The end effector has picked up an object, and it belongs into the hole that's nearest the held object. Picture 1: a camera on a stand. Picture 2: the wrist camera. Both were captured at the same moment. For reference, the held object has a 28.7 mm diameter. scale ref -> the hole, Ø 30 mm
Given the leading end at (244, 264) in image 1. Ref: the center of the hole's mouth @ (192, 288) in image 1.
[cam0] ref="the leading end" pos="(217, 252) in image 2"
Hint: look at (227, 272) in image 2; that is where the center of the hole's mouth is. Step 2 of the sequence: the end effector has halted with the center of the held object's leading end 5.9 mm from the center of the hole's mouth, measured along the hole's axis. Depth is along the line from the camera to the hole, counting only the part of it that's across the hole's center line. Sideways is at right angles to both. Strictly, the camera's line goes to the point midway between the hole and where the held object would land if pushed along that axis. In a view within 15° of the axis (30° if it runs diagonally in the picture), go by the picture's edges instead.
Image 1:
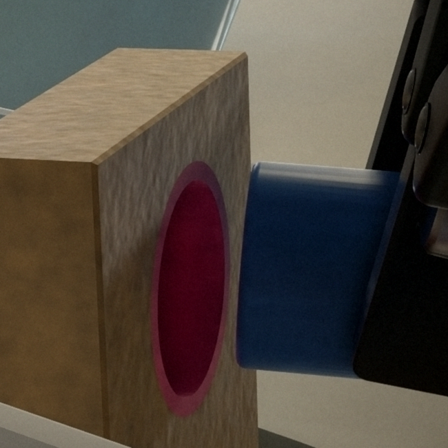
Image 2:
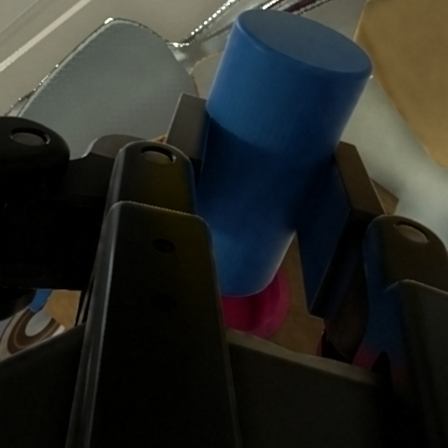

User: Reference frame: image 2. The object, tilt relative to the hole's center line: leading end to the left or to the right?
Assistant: right
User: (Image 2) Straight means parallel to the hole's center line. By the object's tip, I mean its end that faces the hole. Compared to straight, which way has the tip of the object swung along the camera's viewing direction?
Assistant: Toward the camera
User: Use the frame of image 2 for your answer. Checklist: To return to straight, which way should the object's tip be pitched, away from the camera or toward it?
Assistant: The tip should be pitched 5° away from the camera.
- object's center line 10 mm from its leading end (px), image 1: (317, 270)
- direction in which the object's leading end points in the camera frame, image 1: [-0.99, -0.08, 0.15]
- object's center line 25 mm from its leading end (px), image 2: (251, 169)
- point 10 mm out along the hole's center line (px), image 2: (246, 250)
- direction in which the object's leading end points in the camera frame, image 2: [-0.29, 0.84, 0.46]
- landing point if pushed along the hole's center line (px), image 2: (206, 265)
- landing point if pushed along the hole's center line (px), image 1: (203, 261)
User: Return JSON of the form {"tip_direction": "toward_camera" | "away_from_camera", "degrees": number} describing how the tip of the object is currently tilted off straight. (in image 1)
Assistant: {"tip_direction": "toward_camera", "degrees": 14}
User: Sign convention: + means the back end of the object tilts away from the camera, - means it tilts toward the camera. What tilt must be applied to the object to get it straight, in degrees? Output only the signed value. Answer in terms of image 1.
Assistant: -14
